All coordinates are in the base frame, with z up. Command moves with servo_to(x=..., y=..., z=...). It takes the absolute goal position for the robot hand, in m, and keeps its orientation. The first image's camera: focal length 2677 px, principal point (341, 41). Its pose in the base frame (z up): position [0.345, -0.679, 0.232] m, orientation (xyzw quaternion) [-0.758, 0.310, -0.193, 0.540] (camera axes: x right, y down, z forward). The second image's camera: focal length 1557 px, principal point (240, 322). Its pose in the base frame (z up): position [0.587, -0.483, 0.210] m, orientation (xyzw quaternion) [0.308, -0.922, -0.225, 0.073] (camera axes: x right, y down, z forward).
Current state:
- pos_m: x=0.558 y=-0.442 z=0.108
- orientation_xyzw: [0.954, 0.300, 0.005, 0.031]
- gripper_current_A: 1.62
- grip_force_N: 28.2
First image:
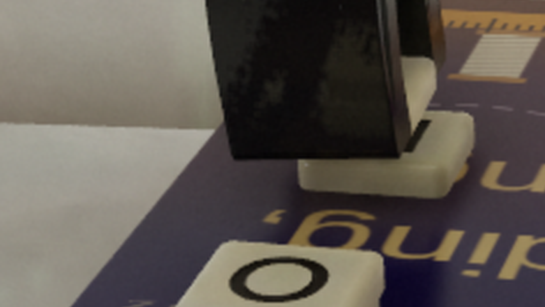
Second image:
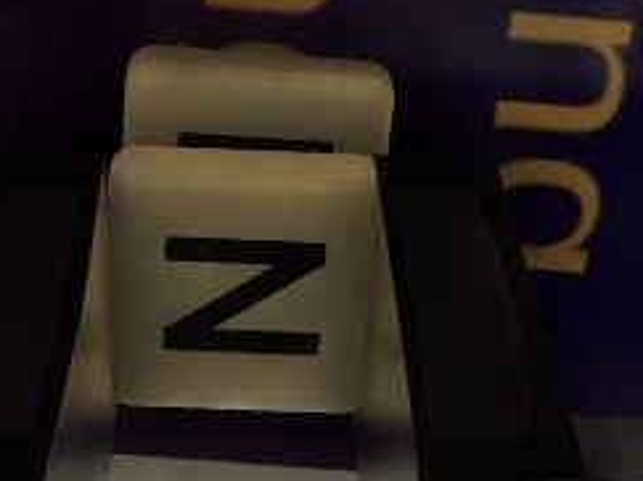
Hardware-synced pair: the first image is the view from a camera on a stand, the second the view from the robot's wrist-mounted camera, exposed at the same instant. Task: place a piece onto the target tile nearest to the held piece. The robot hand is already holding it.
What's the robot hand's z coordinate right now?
0.108
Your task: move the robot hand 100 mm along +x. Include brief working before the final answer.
Now at x=0.558 y=-0.442 z=0.108
Move by x=0.100 y=0.000 z=0.000
x: 0.558 + 0.100 = 0.658
y: -0.442 + 0.000 = -0.442
z: 0.108 + 0.000 = 0.108
Answer: servo_to(x=0.658, y=-0.442, z=0.108)
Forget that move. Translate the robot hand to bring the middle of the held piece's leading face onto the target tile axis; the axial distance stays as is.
servo_to(x=0.560, y=-0.446, z=0.108)
